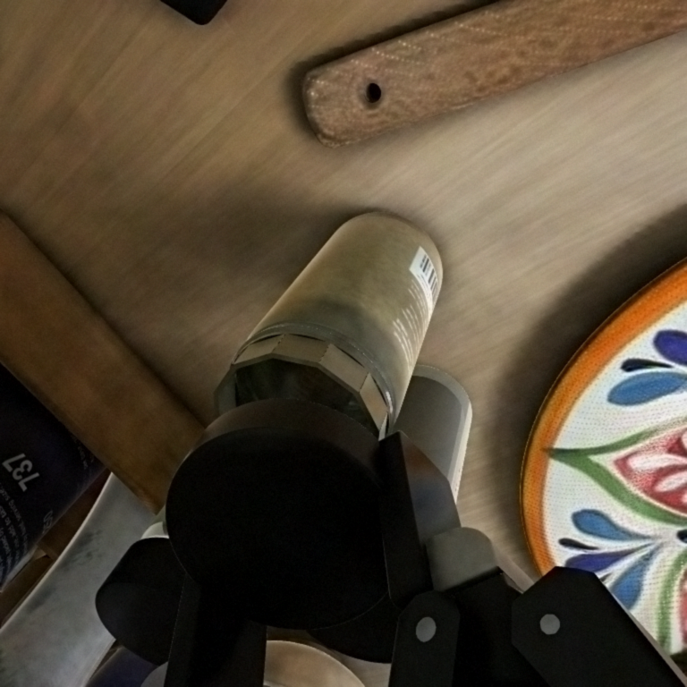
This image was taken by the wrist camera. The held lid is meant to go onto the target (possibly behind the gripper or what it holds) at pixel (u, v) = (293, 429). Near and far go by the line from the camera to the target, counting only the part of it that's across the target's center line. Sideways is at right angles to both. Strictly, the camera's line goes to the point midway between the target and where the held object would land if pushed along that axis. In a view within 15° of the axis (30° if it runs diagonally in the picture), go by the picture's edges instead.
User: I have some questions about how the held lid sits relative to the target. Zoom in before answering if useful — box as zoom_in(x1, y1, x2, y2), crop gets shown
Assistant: zoom_in(100, 240, 450, 590)
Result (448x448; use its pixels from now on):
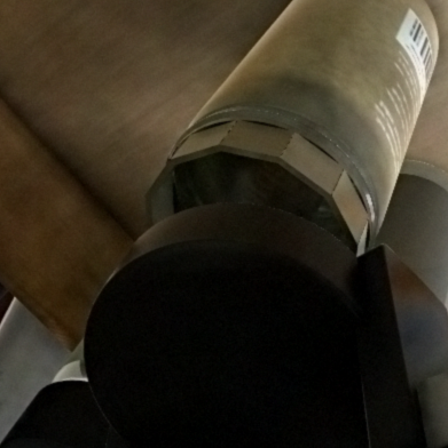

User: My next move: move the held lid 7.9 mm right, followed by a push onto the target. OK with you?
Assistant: Not yet. That move goes the wrong way. Swing the held lid's tail end 3° left and 12° away from the camera, pivoting on its leading end. Move the held lid 7.9 mm left. Then guide it straight on.

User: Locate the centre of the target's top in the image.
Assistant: (247, 243)

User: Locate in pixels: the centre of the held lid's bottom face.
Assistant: (248, 331)

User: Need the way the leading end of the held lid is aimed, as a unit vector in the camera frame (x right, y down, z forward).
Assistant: [0.15, -0.35, 0.92]

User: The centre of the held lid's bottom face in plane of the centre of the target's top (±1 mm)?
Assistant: no

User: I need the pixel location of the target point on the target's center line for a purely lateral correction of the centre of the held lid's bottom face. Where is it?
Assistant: (209, 309)

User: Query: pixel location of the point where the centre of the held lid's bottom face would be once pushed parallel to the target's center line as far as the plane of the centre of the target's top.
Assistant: (282, 263)
